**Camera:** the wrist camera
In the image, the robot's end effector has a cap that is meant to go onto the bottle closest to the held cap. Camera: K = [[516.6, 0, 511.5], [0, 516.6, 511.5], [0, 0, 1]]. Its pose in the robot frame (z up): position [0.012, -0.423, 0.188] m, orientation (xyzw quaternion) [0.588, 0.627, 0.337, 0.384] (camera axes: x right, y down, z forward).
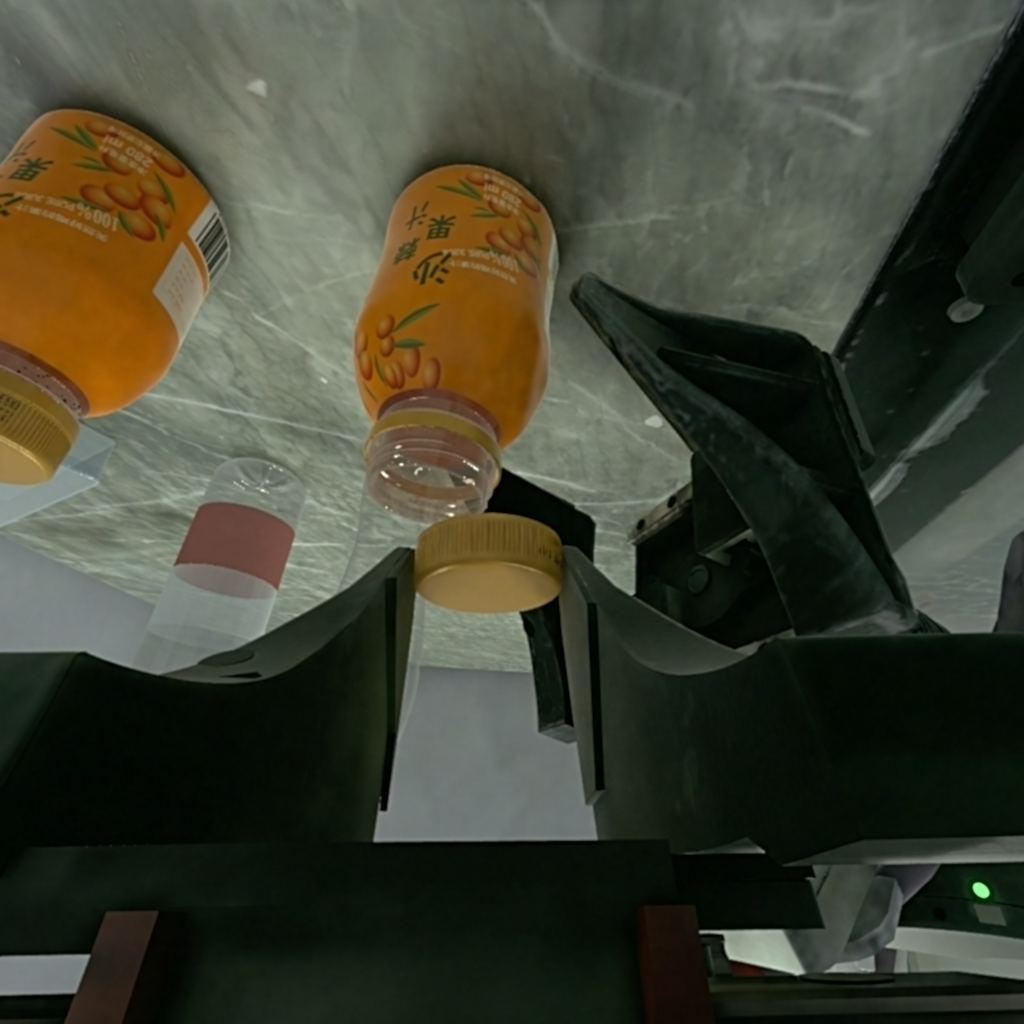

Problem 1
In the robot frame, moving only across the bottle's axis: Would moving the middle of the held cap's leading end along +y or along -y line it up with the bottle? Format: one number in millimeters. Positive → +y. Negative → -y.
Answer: -19.0
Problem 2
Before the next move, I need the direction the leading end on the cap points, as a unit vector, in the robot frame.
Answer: [0.01, -0.10, -1.00]
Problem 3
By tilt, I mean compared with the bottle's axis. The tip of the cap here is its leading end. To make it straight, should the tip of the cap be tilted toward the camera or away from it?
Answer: The tip should be tilted 2° toward the camera.
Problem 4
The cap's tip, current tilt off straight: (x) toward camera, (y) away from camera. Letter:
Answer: y
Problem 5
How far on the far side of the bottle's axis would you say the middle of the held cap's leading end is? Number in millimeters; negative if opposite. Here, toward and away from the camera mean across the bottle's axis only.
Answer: 0.9
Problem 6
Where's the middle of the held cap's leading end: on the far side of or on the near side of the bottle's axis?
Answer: Far side
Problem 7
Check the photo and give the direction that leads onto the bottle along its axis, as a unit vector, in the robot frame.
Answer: [0.00, 0.00, -1.00]
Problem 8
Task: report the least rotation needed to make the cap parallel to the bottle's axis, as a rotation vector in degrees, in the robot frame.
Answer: [6, 1, 0]
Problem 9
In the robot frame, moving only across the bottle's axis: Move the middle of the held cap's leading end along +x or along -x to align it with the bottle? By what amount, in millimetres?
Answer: -x, 3.8 mm
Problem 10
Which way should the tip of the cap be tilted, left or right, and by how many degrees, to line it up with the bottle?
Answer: Right, 5 degrees
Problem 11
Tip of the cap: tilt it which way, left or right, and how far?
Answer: 5° to the right
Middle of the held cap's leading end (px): (489, 548)
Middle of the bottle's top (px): (427, 497)
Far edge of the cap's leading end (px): (481, 575)
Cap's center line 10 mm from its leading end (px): (488, 581)
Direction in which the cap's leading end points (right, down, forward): [-0.01, -0.87, 0.49]
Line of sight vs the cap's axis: 65°
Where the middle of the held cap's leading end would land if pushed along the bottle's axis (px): (493, 509)
